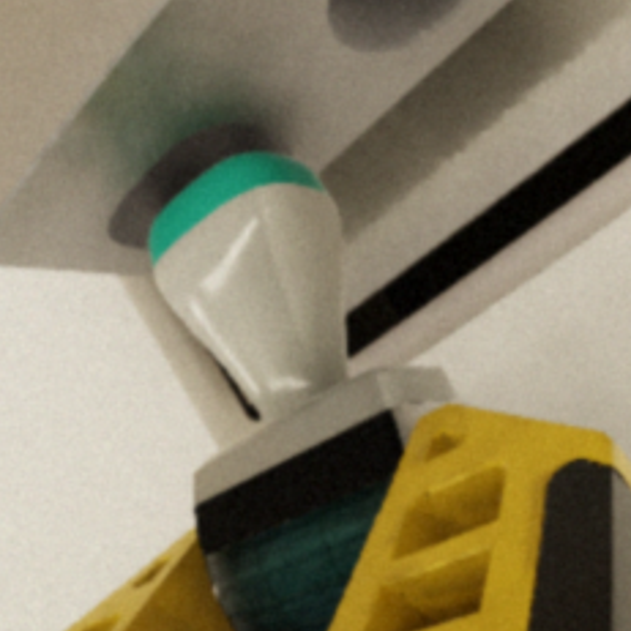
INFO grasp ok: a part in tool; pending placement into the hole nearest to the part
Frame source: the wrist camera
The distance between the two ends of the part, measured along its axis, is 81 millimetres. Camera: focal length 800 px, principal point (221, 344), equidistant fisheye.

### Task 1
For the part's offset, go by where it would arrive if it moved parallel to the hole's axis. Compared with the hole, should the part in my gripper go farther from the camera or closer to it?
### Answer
It should go farther from the camera.

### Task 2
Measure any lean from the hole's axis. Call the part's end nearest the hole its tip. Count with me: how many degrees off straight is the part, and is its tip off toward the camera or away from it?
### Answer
2 degrees, toward the camera.

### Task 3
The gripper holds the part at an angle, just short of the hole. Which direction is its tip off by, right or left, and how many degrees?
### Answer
Right, 5 degrees

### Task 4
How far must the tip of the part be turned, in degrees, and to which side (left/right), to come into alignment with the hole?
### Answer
5 degrees, left

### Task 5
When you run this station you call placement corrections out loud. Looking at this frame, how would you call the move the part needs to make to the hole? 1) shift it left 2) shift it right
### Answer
1

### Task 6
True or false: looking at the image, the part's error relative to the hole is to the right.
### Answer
True

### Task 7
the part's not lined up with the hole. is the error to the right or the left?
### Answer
to the right
